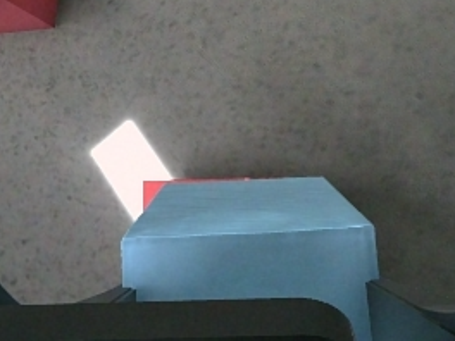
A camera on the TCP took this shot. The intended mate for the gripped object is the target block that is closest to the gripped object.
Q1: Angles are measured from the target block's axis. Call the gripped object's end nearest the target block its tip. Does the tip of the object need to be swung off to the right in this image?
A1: Yes.
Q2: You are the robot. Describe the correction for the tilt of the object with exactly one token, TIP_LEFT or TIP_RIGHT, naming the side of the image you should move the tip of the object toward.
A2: TIP_RIGHT
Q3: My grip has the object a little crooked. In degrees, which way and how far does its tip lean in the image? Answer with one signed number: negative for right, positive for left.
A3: 8.7°
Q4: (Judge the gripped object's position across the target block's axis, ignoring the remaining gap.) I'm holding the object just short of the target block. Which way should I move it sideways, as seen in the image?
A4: Left.
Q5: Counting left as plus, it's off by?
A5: -16 mm
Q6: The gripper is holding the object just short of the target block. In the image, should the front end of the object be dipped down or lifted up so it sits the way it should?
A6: down
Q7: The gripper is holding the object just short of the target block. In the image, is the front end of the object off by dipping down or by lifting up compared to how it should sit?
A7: up
